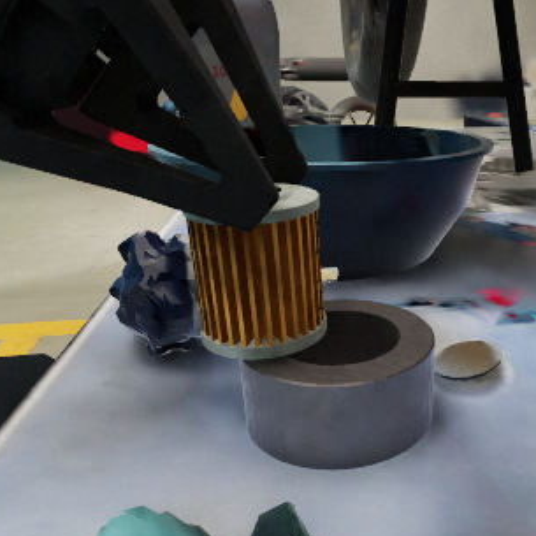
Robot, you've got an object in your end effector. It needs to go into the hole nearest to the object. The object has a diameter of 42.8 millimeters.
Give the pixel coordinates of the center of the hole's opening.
(338, 335)
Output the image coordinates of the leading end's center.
(265, 330)
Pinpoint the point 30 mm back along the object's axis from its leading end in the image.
(257, 249)
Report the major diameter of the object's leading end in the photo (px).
125 px
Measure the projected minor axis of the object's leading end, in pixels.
52 px
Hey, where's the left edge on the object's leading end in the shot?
(202, 335)
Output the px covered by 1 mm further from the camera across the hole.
1.2
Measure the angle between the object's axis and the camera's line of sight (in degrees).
65°
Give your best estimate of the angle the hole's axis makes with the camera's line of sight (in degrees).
64°
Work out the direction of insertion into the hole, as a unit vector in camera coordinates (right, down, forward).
[-0.01, 0.93, 0.37]
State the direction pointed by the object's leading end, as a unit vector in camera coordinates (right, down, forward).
[0.00, 0.93, 0.38]
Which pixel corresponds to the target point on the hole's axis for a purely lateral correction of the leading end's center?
(338, 329)
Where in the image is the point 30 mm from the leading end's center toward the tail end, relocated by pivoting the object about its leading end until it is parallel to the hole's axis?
(258, 248)
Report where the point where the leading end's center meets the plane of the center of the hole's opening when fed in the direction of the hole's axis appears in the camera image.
(266, 335)
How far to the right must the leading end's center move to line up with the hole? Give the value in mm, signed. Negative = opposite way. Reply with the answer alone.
+25
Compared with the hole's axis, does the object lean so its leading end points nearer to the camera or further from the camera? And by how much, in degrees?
0°
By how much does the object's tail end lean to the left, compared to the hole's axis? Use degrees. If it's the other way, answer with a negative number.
+1
